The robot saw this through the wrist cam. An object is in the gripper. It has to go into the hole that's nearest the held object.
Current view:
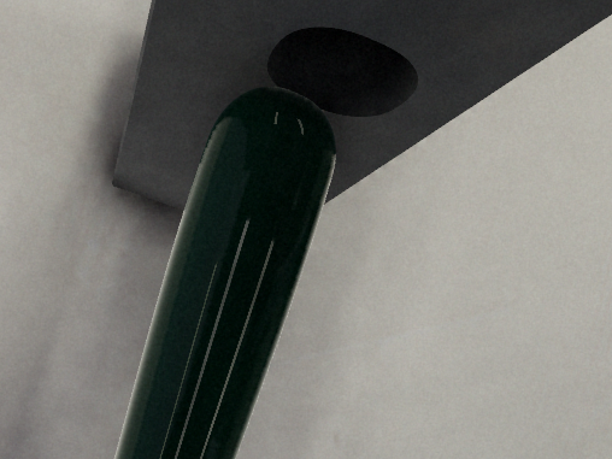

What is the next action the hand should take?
Swing the object's rear end 3° right and 3° toward the camera, pivoting on its leading end. Move the object 5.1 mm right and 1.2 mm toward the camera. Then push it straight in.
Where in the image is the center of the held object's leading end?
x=288, y=97
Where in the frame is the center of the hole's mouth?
x=339, y=76
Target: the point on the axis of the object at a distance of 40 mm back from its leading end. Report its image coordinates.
x=186, y=416
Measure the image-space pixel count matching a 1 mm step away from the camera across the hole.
5.8
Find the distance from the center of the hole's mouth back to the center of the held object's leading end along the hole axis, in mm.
2.7 mm
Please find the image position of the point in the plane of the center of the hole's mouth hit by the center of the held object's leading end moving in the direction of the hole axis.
x=294, y=76
